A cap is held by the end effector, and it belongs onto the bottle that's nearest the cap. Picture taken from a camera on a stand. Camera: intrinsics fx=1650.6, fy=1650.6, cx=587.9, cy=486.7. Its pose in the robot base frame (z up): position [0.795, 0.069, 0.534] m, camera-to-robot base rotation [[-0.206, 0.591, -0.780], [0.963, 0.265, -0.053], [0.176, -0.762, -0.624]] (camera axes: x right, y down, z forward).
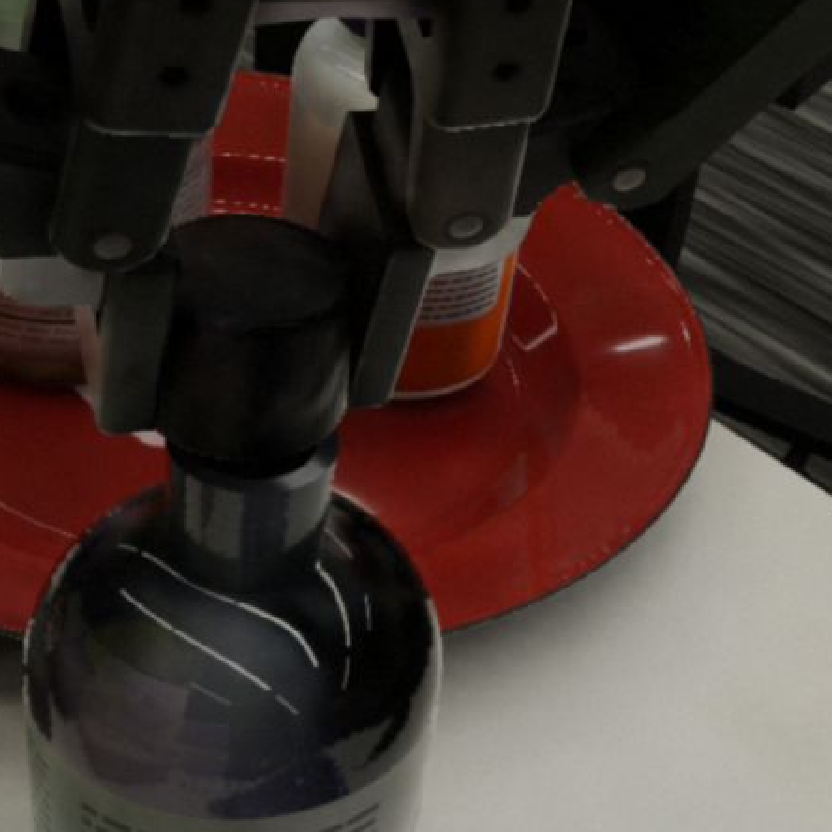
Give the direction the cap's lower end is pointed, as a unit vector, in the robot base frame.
[-0.03, 0.01, -1.00]
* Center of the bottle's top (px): [252, 438]
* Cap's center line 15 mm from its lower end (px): [246, 303]
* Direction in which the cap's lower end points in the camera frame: [-0.16, 0.75, 0.64]
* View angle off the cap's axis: 51°
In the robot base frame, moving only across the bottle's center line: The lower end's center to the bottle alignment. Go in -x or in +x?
+x
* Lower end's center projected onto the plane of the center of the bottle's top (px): [242, 409]
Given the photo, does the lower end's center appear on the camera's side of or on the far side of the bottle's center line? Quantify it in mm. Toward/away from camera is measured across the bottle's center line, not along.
6 mm to the far side
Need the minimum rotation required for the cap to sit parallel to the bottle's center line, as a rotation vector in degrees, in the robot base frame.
[0, -2, 0]
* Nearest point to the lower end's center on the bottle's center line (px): [253, 425]
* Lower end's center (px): [243, 396]
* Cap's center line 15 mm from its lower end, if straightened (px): [248, 302]
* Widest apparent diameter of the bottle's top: 174 px
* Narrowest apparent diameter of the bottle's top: 106 px
